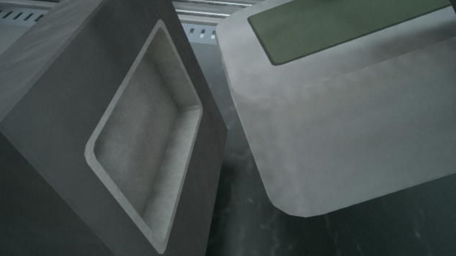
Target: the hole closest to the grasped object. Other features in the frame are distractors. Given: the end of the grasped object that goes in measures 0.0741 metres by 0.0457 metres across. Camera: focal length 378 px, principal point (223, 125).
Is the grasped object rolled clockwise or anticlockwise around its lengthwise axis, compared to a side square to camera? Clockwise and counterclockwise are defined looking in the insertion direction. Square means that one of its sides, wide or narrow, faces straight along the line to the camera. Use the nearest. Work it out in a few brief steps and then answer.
Across its leading end, its midline runs from (219, 54) to (256, 156)
Square to the camera, that would run from (218, 50) to (259, 169)
So it's rolled about 31° anticlockwise
Final answer: anticlockwise
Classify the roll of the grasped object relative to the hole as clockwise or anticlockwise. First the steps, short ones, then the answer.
Across its leading end, its midline runs from (219, 54) to (256, 156)
Matched to the hole, that would run from (219, 56) to (255, 154)
So it's rolled about 4° clockwise
Final answer: clockwise
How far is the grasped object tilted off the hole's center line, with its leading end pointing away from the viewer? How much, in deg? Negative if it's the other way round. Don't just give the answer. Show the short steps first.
If it were straight, the grasped object would be seen about 75° from end-on
It's seen about 88° from end-on
Its back end leans 88 - 75 = 13° away from the viewer, so its leading end points toward the viewer
Final answer: -13
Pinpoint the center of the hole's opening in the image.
(161, 124)
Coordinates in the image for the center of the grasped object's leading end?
(239, 110)
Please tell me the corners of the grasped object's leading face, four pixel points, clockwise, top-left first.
(211, 25), (243, 116), (273, 213), (231, 98)
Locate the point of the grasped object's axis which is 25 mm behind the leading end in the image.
(307, 86)
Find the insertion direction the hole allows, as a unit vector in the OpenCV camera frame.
[-0.94, 0.17, 0.31]
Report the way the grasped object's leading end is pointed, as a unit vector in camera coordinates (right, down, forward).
[-0.94, 0.32, 0.08]
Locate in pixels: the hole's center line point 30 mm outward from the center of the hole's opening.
(237, 109)
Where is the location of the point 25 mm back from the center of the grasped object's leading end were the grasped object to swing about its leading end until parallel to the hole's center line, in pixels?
(311, 96)
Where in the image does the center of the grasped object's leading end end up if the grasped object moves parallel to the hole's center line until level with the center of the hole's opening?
(161, 124)
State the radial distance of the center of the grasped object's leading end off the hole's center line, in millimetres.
0.2
